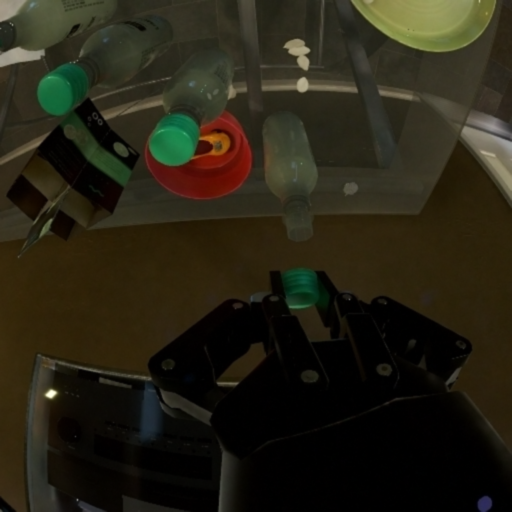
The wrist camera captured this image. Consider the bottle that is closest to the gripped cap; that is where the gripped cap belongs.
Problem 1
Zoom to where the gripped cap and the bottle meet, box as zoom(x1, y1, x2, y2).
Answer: zoom(240, 180, 360, 300)
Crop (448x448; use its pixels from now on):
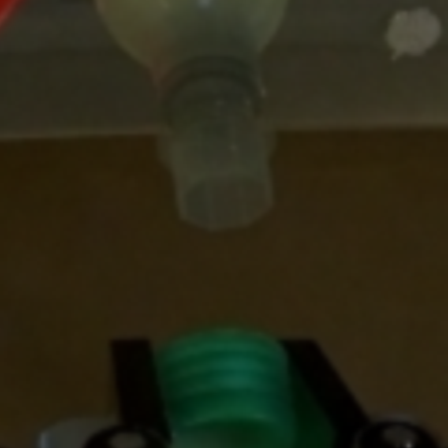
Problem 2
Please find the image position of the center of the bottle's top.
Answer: [225, 200]
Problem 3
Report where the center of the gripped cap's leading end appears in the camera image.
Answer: [215, 365]
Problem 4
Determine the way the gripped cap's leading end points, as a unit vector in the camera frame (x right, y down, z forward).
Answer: [-0.01, -0.82, 0.57]
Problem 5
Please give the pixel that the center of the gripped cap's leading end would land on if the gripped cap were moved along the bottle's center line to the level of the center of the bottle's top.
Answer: [197, 196]
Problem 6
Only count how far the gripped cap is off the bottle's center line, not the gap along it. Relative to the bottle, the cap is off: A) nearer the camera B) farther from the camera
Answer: A
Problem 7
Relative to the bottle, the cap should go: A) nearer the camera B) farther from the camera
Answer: B
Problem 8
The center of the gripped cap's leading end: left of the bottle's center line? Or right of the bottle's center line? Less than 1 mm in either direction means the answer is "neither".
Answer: Left
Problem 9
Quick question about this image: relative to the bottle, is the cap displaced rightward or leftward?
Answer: It's displaced leftward.
